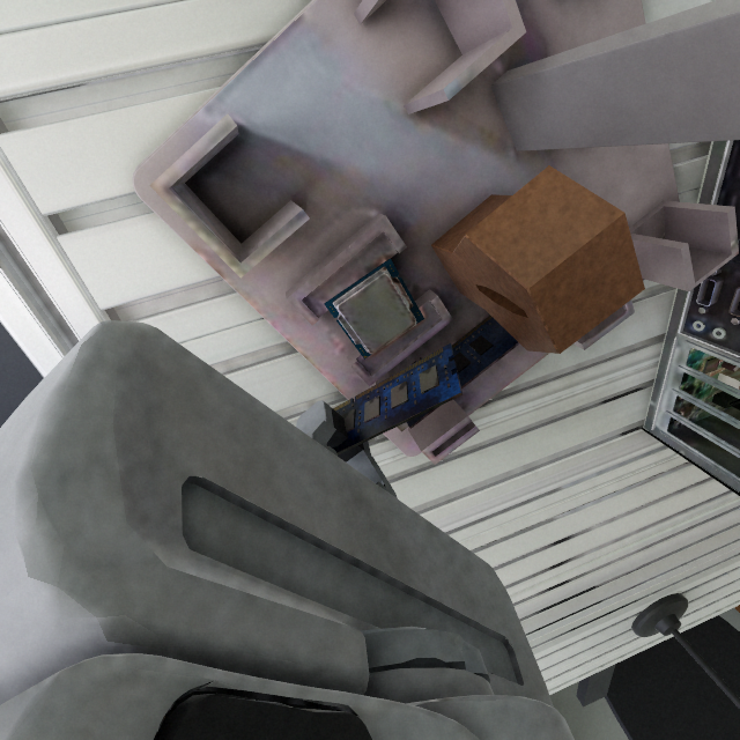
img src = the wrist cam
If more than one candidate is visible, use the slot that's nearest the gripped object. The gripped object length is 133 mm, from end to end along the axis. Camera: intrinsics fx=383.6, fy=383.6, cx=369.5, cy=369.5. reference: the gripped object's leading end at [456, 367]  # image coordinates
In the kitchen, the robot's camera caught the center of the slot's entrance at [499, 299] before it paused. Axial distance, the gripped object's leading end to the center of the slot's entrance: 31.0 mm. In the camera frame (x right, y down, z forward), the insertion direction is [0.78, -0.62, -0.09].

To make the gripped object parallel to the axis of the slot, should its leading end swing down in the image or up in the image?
Up

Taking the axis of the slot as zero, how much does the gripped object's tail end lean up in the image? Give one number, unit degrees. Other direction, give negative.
9.6

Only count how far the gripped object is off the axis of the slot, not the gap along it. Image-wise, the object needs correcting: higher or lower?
Higher

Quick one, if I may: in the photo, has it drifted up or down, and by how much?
Down, 10.5 mm

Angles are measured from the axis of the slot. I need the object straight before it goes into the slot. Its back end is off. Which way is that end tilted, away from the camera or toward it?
Away from the camera.

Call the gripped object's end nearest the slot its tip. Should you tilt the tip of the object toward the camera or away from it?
away
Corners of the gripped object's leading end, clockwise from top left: [450, 343], [451, 345], [462, 394], [460, 392]
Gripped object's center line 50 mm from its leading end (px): [360, 417]
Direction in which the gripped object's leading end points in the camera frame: [0.78, -0.45, -0.43]
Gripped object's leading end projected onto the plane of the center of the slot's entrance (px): [518, 318]
